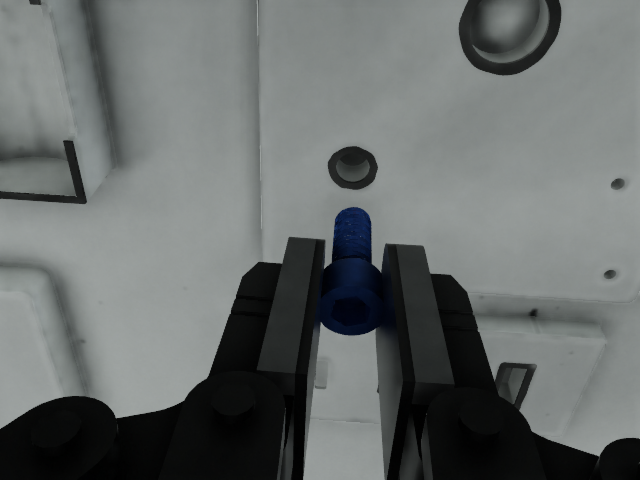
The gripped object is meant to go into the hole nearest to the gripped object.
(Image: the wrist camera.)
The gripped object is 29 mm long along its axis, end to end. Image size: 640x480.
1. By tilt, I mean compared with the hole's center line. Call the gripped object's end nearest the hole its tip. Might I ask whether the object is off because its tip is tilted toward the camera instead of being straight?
Yes
